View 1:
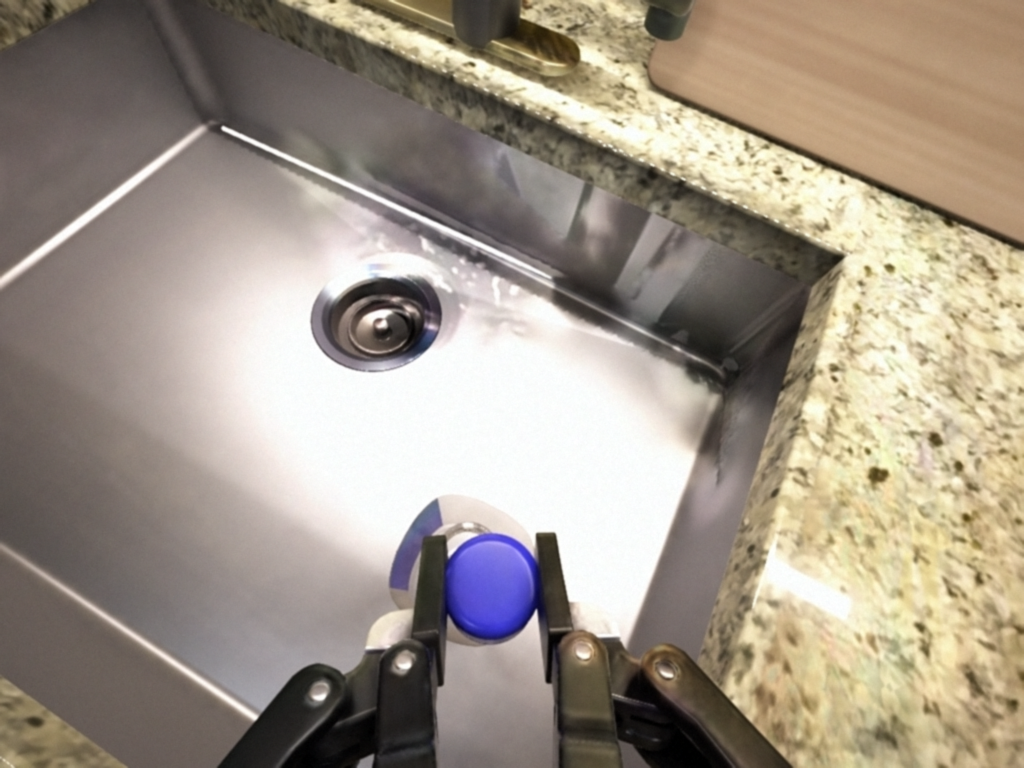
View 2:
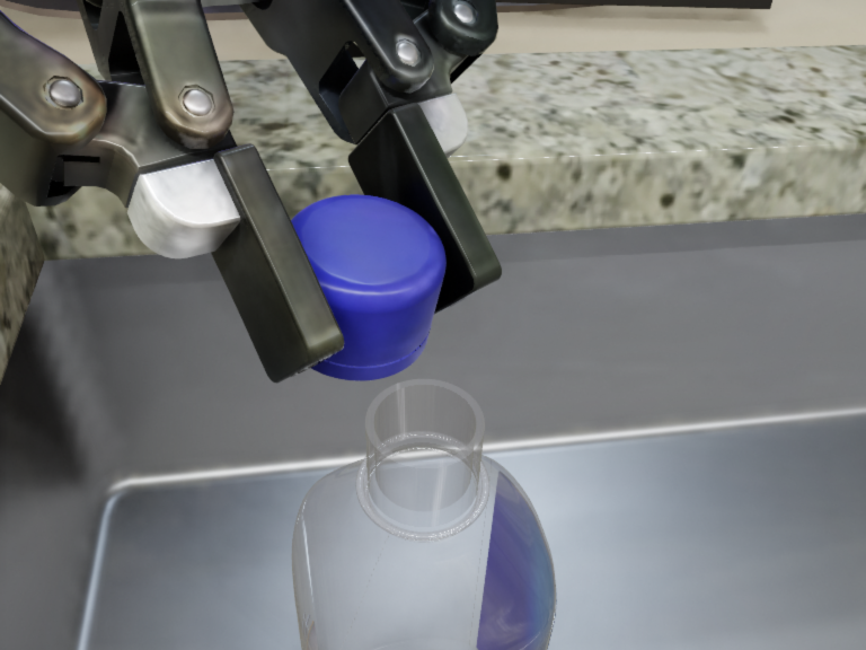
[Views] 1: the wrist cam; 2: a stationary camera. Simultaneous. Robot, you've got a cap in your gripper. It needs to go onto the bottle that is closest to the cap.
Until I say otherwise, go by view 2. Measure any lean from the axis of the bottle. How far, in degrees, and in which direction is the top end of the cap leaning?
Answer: 7° to the right
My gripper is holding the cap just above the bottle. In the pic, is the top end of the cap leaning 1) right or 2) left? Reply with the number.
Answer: 1
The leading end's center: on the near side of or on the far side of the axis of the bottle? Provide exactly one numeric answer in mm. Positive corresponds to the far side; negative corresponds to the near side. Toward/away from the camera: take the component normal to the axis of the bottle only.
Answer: +6.9
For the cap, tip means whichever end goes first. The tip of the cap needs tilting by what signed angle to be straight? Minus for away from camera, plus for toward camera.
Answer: +5°
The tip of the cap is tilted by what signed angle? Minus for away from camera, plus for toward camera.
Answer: -5°
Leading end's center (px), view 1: (491, 594)
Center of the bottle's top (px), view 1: (468, 555)
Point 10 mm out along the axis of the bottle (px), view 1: (468, 553)
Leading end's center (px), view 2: (354, 323)
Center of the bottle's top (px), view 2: (425, 421)
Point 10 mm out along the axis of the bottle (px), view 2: (426, 387)
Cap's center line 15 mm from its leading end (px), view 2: (362, 268)
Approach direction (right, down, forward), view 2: [-0.04, 0.75, 0.66]
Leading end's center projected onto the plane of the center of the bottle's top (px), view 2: (356, 397)
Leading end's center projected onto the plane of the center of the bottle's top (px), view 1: (487, 595)
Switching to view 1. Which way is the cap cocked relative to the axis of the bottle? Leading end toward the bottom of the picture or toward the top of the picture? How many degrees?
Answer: 9 deg down
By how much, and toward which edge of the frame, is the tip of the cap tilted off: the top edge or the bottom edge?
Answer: 9° toward the bottom edge
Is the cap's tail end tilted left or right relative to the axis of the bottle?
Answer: Left
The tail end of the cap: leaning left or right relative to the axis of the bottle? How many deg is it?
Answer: 3 deg left
